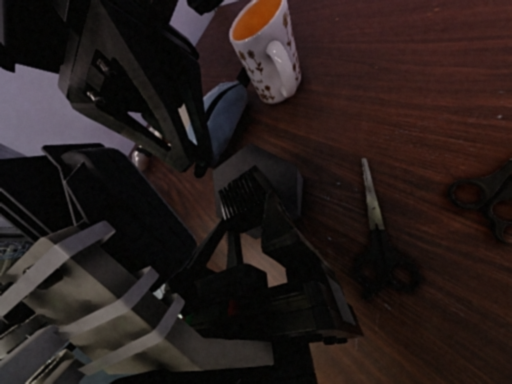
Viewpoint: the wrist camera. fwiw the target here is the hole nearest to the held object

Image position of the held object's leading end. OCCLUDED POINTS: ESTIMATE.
(248, 202)
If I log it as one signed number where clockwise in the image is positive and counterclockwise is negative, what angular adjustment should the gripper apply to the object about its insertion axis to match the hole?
-3°
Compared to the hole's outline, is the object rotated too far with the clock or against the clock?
with
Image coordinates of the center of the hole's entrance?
(253, 193)
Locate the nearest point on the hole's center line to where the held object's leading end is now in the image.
(244, 199)
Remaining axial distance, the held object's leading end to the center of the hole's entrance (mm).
Can't tell exactly from this far: probably 28 to 48 mm. A closer look would help.
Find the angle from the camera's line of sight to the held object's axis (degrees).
27
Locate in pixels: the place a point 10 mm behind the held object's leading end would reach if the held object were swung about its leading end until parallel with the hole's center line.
(245, 204)
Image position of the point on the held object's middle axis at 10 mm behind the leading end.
(245, 206)
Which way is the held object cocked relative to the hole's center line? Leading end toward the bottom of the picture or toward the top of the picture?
up
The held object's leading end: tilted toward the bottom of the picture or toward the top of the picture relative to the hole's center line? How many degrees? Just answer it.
9 degrees up
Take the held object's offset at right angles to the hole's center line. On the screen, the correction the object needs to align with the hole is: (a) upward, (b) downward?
(a) upward
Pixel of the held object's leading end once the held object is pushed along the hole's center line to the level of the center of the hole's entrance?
(256, 195)
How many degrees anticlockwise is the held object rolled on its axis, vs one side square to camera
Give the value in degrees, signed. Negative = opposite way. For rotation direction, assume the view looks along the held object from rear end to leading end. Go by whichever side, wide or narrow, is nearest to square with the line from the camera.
-25
